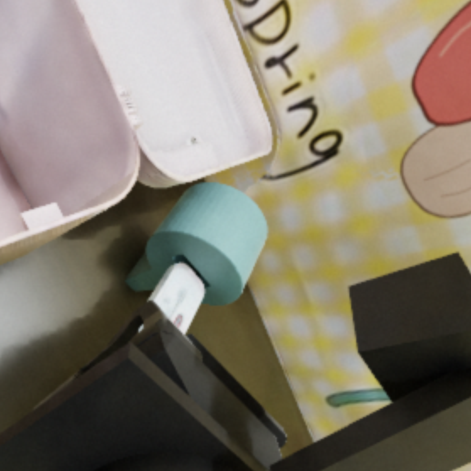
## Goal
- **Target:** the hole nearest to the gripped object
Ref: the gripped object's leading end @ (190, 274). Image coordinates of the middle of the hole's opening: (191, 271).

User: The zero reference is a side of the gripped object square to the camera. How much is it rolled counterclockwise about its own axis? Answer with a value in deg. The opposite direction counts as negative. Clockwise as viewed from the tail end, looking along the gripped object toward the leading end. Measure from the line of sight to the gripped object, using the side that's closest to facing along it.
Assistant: -28
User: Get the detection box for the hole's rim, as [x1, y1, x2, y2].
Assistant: [171, 253, 211, 288]
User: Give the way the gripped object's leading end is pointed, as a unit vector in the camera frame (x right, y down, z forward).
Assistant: [0.40, -0.69, 0.60]
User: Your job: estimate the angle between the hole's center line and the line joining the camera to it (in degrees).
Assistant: 57°
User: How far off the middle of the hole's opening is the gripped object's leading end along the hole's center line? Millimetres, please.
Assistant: 0.8 mm
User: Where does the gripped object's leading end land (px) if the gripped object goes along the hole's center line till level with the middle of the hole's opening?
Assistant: (190, 273)
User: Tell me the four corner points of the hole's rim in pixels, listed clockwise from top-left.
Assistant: (171, 257), (182, 253), (211, 286), (199, 288)
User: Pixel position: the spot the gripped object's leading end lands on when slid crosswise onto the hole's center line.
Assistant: (191, 272)
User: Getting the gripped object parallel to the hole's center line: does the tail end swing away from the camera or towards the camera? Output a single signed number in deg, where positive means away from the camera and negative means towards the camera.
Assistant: 5
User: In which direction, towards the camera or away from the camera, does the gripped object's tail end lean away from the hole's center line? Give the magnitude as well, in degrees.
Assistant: towards, 5°
